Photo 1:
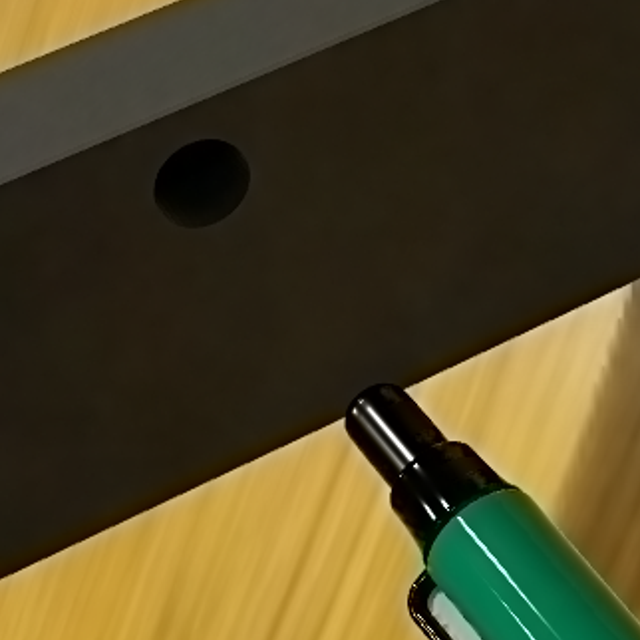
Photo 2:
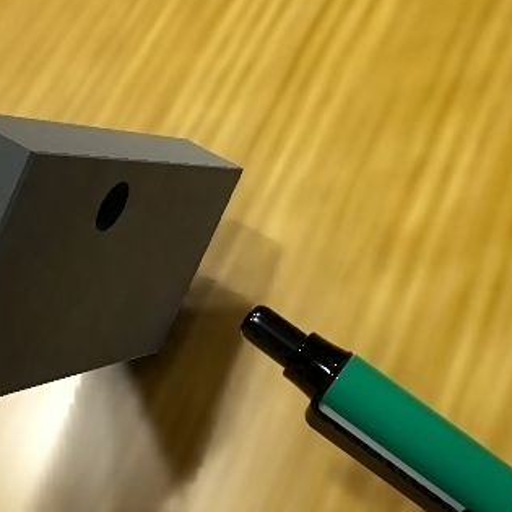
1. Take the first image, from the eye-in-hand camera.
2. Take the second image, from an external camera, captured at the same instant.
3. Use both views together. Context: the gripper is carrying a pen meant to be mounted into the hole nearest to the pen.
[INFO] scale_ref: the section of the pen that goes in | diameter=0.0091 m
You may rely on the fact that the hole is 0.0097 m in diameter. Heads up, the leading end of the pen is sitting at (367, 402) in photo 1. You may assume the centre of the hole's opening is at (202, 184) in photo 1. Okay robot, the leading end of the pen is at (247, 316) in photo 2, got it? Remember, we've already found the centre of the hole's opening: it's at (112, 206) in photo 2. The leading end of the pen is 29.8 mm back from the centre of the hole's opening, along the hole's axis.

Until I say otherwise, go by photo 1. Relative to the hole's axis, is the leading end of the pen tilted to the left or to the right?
Left
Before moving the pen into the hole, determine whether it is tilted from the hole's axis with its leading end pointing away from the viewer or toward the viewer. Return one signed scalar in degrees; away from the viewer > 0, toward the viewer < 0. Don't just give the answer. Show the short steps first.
If it were straight, the pen would be seen about 46° from end-on
It's seen about 55° from end-on
Its back end leans 55 - 46 = 9° away from the viewer, so its leading end points toward the viewer
Answer: -9
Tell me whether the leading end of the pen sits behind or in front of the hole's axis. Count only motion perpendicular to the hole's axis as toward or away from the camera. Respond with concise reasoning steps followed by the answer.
Photo 1: leading end at (367, 402), hole at (202, 184)
Photo 2: leading end at (247, 316), hole at (112, 206)
Let g be the gap along the axis, d the offset away from photo 1's camera, and s the offset to the right in photo 1
s ≈ 0.0 mm
In photo 1 it looks 23.6 mm out along the axis: 0.64 g + 0.77 d = 23.6
In photo 2 it looks 28.5 mm out along the axis: 0.92 g + 0.18 d + 0.34 s = 28.5
Solving: g = 29.8 mm, d = 5.9 mm
Answer: Behind
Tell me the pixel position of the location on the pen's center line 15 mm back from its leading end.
(459, 511)
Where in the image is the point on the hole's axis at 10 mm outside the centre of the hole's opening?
(246, 241)
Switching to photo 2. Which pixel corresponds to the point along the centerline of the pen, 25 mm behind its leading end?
(368, 404)
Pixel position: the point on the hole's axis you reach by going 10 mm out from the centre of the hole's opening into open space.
(160, 232)
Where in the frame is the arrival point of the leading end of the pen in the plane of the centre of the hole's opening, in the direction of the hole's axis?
(103, 236)
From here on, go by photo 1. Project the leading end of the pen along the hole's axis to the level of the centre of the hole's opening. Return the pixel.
(232, 224)
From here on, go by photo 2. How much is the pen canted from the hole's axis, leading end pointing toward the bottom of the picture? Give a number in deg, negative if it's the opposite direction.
-7
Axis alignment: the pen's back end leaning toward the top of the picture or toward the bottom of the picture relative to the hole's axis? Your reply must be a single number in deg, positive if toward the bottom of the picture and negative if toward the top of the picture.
7
